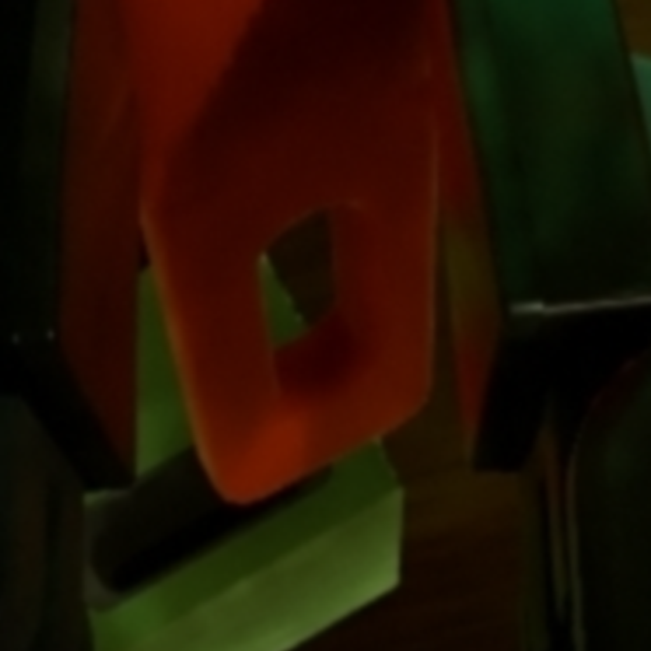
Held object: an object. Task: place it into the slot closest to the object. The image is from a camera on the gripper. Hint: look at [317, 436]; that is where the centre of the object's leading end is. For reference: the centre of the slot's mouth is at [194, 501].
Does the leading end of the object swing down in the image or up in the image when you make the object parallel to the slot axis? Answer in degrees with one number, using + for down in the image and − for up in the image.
-8

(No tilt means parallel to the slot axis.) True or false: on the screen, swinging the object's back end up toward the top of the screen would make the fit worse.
True

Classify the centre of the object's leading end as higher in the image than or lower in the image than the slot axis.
higher
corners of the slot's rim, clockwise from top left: [71, 522], [275, 407], [317, 480], [108, 601]
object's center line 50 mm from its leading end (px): [277, 103]
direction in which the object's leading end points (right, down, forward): [0.11, 0.63, 0.77]

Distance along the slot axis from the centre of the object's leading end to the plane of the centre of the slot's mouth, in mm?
Can't tell exactly from nearly end-on: probably 14 to 31 mm. A look from the side would settle it.
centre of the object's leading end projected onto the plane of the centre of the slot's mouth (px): [323, 490]
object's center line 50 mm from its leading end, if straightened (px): [292, 203]
